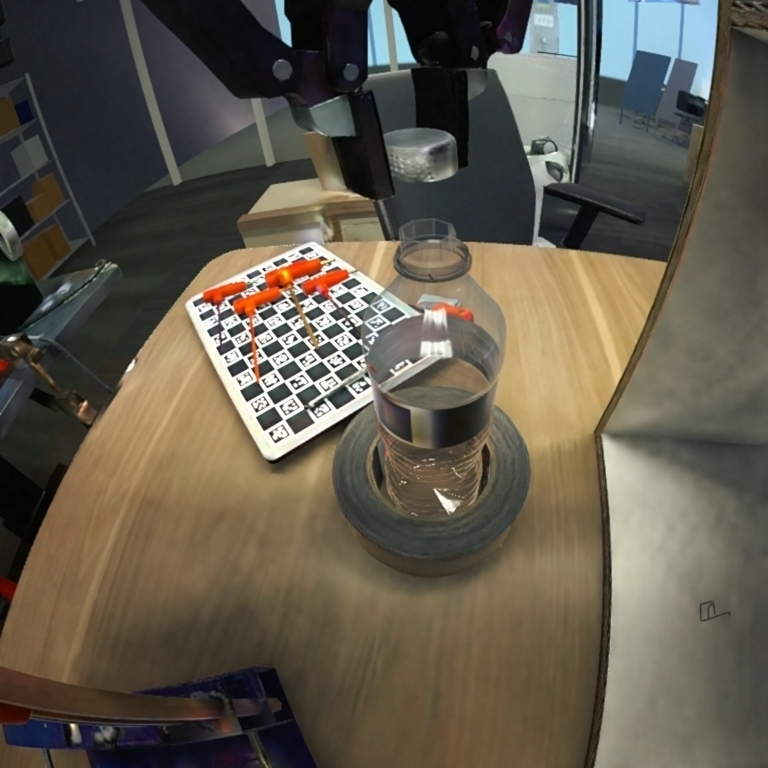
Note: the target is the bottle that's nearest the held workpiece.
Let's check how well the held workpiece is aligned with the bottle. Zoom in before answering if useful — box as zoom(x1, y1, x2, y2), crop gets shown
zoom(310, 70, 490, 250)
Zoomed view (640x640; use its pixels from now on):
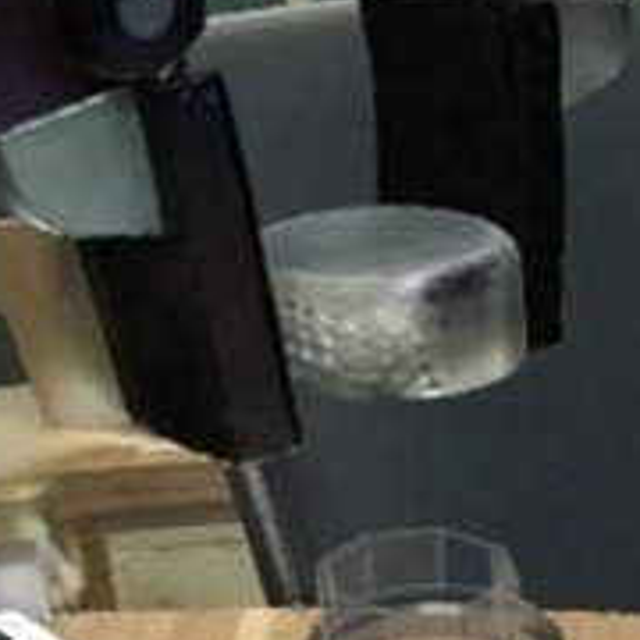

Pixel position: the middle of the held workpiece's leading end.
[388, 347]

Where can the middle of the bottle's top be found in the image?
[415, 570]

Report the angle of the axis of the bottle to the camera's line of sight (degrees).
63 degrees

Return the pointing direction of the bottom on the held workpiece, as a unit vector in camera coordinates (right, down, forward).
[0.10, 0.60, 0.79]

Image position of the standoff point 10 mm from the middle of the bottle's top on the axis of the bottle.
[411, 481]

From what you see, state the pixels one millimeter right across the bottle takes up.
9.8

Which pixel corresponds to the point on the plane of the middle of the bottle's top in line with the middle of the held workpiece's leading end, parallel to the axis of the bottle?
[400, 558]

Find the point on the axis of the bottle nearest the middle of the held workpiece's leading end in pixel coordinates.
[404, 355]

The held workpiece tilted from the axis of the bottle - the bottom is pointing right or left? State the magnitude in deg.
0 degrees

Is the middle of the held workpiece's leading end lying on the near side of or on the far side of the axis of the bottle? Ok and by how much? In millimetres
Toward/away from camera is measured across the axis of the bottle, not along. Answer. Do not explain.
Far side, 3 mm

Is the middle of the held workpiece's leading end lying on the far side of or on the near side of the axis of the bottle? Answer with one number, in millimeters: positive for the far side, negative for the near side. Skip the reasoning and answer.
3

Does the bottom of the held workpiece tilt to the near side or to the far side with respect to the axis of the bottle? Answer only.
Far side

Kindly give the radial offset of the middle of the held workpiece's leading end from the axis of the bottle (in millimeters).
3 mm
